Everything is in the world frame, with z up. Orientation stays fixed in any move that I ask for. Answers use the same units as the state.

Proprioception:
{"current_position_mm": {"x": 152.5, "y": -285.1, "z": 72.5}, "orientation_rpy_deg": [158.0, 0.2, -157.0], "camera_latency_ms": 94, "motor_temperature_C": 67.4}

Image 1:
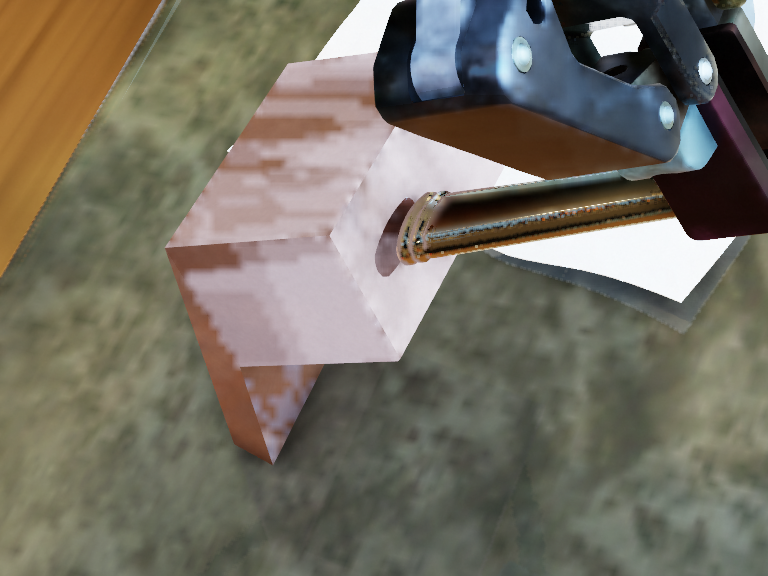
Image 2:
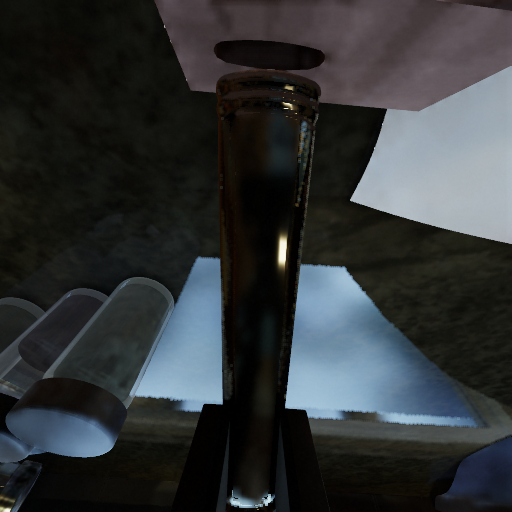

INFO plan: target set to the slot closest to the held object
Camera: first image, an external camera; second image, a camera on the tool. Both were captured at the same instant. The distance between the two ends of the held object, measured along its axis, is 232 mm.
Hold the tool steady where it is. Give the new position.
{"x": 152.5, "y": -285.1, "z": 72.5}
